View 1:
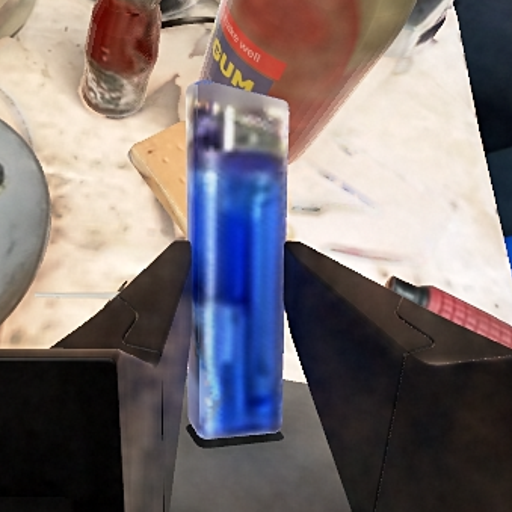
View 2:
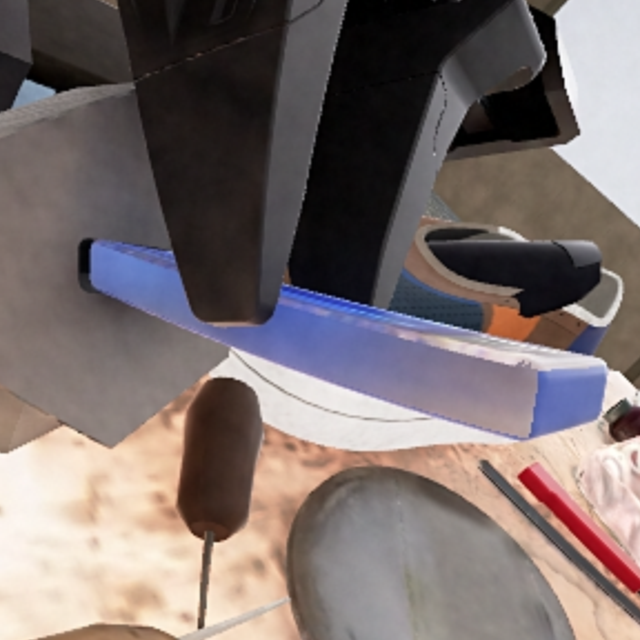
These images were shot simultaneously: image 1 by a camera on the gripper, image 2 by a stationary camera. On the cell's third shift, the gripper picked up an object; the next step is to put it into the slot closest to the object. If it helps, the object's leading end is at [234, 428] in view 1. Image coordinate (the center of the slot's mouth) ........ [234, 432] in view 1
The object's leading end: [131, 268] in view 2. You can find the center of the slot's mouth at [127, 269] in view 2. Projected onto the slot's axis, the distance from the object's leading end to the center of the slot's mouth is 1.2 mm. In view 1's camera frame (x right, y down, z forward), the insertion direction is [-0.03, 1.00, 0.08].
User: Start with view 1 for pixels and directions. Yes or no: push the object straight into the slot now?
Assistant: No. Turn the object 2° counterclockwise, as seen from its tail end. Then push it straight in.

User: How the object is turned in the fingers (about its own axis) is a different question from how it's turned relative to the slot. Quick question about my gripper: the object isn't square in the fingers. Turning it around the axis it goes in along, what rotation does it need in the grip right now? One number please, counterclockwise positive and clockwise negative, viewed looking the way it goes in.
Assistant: -9°

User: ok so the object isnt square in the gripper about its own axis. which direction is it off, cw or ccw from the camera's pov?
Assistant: ccw
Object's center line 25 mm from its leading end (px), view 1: [235, 327]
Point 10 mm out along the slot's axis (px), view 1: [235, 392]
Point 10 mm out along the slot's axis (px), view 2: [156, 280]
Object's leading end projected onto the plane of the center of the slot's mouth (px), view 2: [128, 267]
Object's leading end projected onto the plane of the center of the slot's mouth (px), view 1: [234, 433]
